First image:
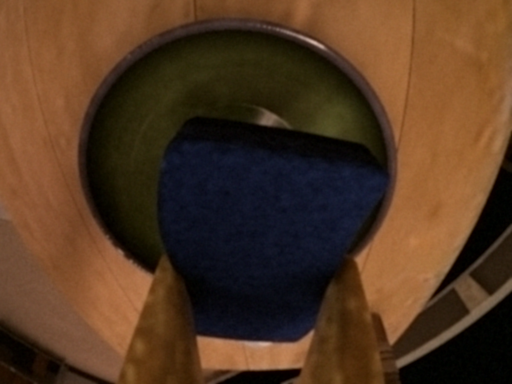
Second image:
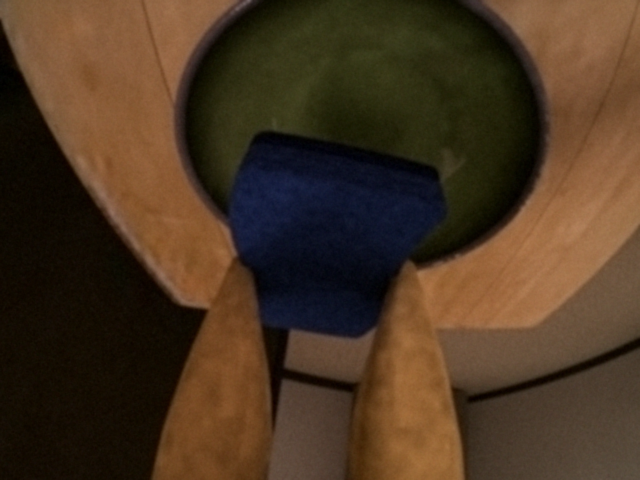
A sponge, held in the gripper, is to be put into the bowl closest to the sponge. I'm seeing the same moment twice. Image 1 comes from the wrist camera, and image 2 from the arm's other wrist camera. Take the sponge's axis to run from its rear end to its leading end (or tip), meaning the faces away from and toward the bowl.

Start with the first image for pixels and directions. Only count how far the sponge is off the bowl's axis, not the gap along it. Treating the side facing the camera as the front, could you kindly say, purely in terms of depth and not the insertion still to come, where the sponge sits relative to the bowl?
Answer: In front of it

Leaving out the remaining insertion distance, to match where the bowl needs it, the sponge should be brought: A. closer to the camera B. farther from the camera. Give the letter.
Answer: B

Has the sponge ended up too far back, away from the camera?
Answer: No

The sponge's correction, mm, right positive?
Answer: -15 mm
